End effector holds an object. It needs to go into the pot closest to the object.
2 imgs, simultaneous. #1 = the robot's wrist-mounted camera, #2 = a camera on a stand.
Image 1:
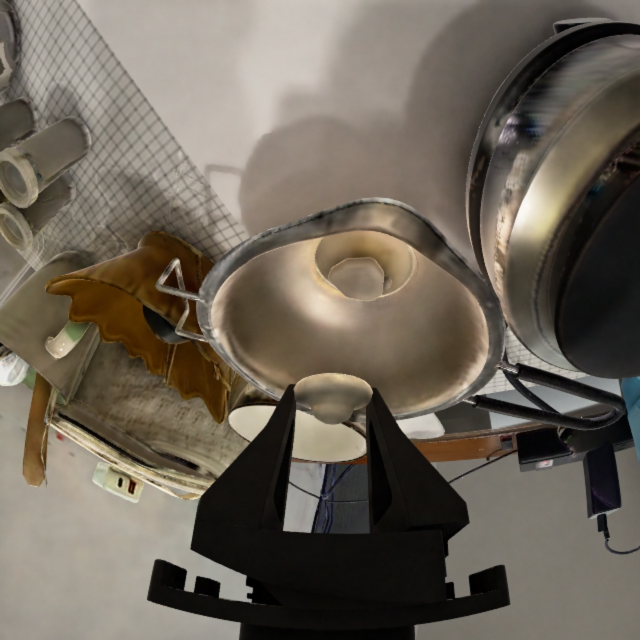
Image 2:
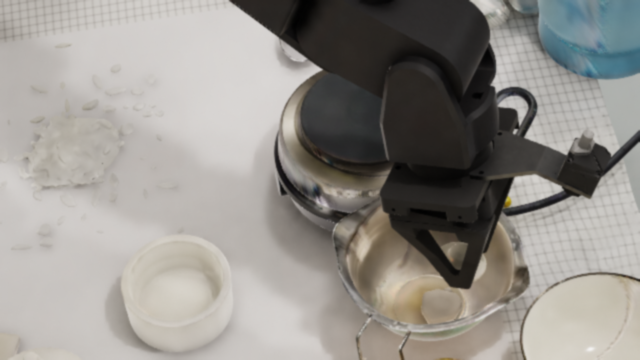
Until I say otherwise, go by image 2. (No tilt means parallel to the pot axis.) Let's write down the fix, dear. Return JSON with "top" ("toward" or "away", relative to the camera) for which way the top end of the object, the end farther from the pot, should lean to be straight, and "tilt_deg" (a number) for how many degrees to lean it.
{"top": "toward", "tilt_deg": 6}
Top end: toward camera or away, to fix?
toward
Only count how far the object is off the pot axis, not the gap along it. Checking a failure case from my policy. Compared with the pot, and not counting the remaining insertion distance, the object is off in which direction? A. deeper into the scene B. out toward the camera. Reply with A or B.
B
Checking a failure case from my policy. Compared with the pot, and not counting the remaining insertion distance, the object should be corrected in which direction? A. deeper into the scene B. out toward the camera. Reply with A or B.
A
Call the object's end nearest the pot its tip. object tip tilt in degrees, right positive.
-8
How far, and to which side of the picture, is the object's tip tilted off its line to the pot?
8° to the left
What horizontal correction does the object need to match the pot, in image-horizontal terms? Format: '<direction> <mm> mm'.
left 19.6 mm
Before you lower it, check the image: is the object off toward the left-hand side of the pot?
No
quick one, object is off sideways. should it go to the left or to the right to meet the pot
to the left
